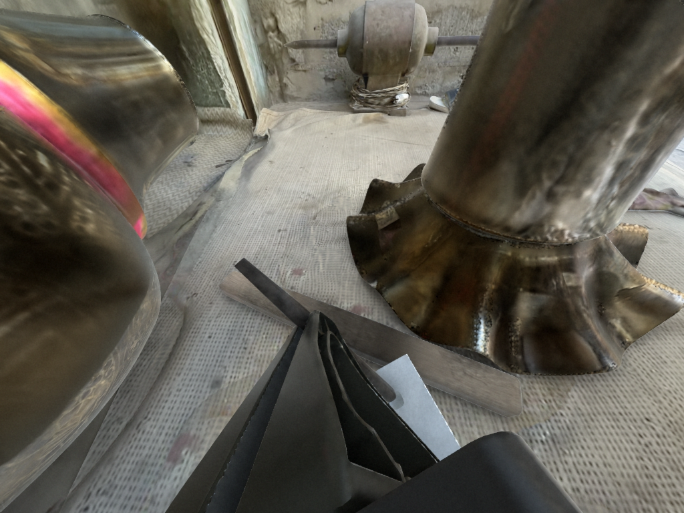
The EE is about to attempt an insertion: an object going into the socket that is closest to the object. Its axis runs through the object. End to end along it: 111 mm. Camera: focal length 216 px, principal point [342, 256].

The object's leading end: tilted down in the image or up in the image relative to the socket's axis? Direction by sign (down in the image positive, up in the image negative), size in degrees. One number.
8

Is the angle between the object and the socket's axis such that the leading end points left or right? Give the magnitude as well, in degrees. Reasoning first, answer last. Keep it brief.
Leading end at [391, 395]
50 mm back along its center line: [336, 347]
If it were straight, that would be at [355, 354]
The difference has a component of 21.2 px left
At about 1.97 px/mm, that's 21.2 / 1.97 = 10.8 mm
Its rear end leans asin(10.8 / 50) = 12° that way, so its leading end points right
So: 12° right
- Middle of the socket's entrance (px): [395, 400]
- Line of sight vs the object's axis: 39°
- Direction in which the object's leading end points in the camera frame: [0.62, 0.70, 0.35]
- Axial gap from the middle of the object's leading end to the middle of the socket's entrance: 3.7 mm
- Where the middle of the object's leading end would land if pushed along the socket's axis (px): [393, 398]
